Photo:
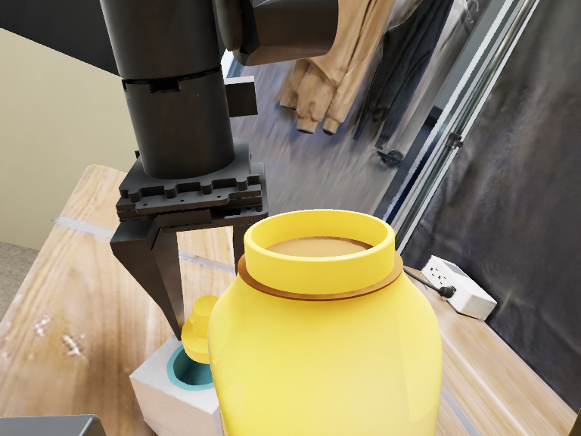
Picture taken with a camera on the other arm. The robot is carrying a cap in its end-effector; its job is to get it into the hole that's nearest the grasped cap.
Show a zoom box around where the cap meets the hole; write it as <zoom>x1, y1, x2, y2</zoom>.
<zoom>160, 260, 320, 420</zoom>
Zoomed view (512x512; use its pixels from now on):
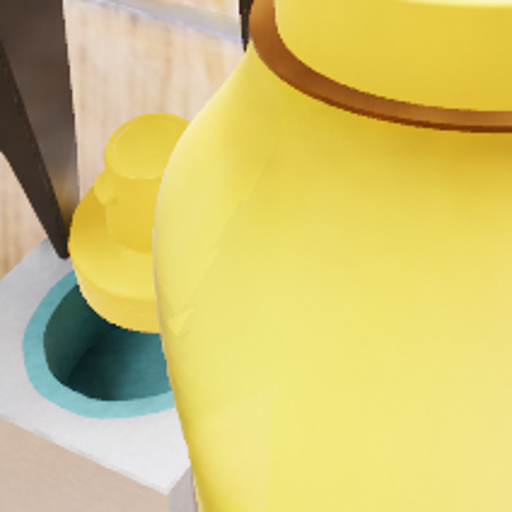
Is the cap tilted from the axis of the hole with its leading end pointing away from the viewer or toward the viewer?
away
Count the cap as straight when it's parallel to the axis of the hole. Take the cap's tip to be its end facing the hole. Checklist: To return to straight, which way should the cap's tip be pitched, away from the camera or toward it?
The tip should be pitched 7° toward the camera.
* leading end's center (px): (176, 250)
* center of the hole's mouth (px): (144, 321)
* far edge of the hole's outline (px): (130, 255)
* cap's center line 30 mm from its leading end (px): (150, 145)
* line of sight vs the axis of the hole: 47°
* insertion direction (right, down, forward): [0.08, 0.89, 0.46]
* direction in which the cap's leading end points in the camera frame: [0.07, 0.83, 0.56]
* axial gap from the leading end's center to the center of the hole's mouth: 18.7 mm
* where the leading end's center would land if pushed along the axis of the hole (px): (191, 316)
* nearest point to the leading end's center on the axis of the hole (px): (128, 254)
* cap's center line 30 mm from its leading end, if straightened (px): (151, 133)
